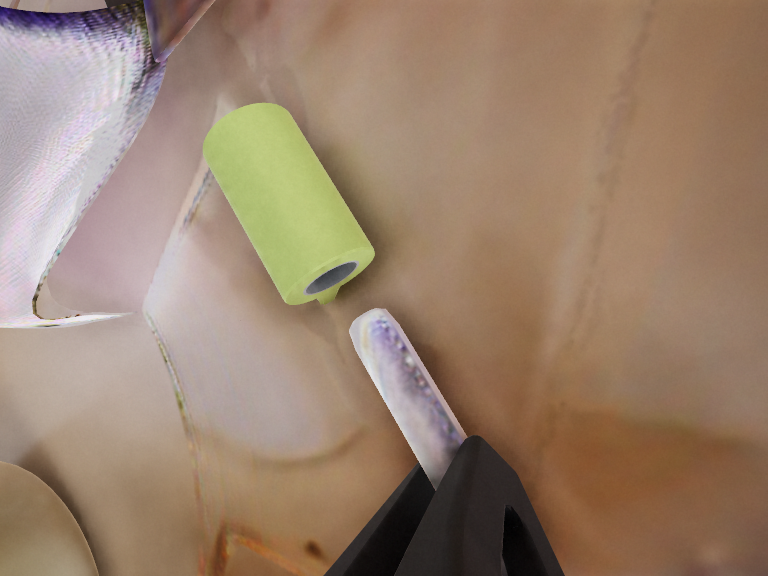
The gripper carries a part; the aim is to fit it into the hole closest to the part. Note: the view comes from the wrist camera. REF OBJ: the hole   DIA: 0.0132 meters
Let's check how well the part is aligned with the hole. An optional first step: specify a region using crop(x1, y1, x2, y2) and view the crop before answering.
crop(220, 240, 490, 510)
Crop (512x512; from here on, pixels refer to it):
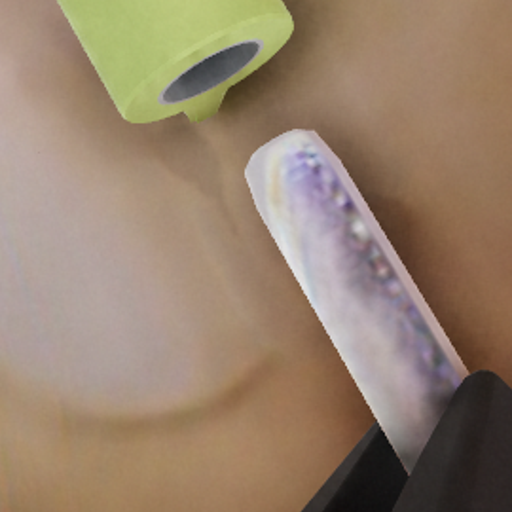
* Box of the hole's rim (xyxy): [162, 41, 259, 102]
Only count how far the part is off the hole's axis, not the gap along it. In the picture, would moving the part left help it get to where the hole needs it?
Yes
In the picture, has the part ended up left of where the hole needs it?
No
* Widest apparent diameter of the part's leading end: 82 px
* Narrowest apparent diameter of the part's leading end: 17 px
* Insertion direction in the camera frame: [-0.51, -0.84, 0.17]
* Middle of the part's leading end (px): [275, 144]
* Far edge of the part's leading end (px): [279, 151]
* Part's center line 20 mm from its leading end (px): [360, 288]
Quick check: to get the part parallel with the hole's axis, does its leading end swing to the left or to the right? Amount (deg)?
0.4° left
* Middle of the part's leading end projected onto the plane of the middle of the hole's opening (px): [230, 68]
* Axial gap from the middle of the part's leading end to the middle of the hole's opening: 11 mm
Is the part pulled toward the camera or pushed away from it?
pushed
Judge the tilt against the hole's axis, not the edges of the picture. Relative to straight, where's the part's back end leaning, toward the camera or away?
It's leaning toward the camera.
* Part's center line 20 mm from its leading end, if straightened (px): [360, 288]
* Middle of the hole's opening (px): [211, 72]
